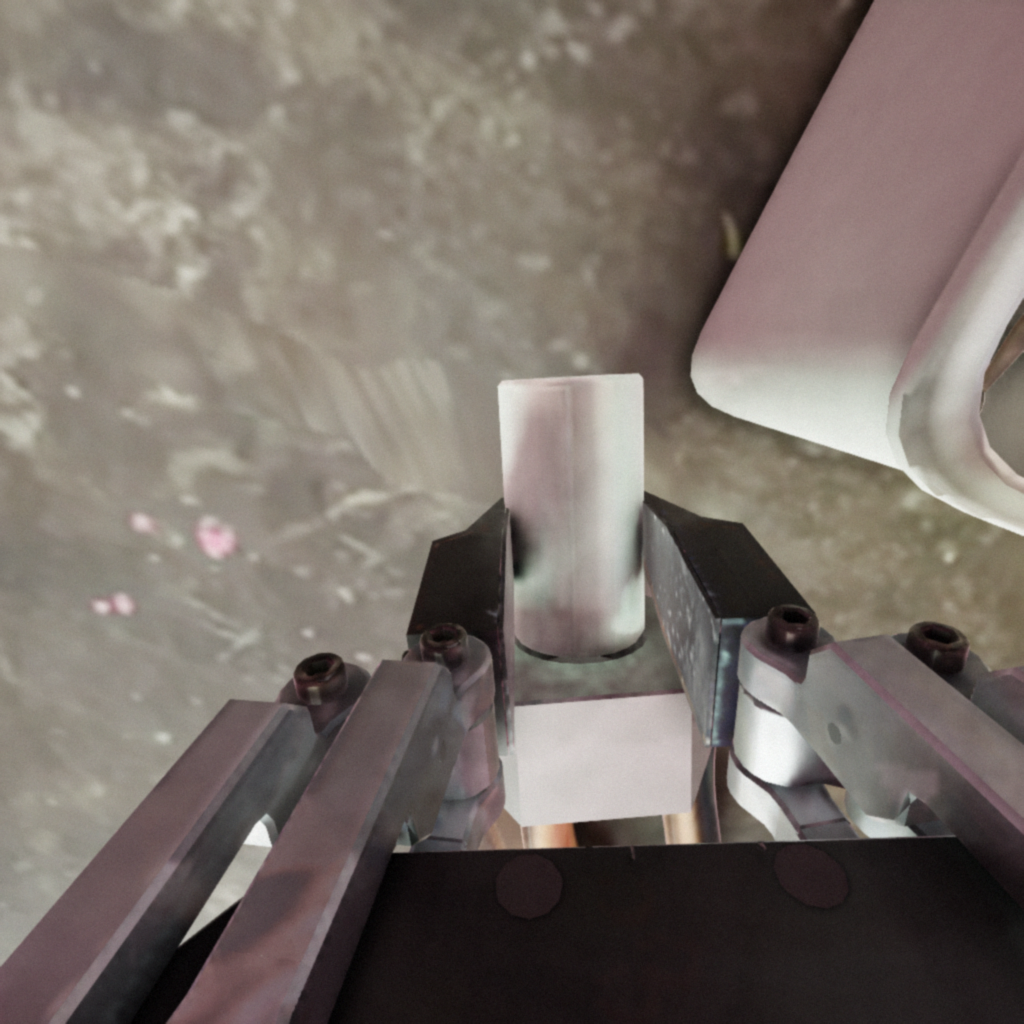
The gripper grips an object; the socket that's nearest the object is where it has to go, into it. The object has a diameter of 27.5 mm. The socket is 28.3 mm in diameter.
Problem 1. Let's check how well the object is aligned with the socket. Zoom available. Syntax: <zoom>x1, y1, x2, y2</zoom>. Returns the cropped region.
<zoom>340, 250, 850, 760</zoom>
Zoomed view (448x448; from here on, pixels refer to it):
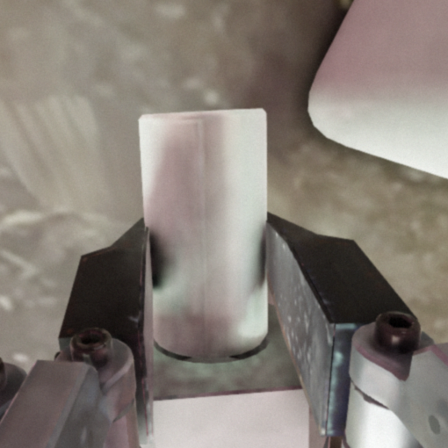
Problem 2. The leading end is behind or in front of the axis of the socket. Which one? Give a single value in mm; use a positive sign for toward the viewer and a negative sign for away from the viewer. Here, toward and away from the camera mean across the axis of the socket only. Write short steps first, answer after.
Leading end at (208, 333), socket at (210, 336)
Gap along the axis ≈ 1.4 mm
Pushed straight in, it lands at (208, 338)
Its miss has a component of 2.6 px toward the viewer
Scale that way ≈ 1.74 px/mm
Offset = 2.6 / 1.74 = 1.5 mm
Answer: 1.5
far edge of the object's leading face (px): (207, 311)
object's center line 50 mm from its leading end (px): (201, 119)
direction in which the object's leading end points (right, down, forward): [0.05, 0.97, 0.22]
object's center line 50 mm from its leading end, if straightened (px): (200, 119)
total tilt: 0 deg
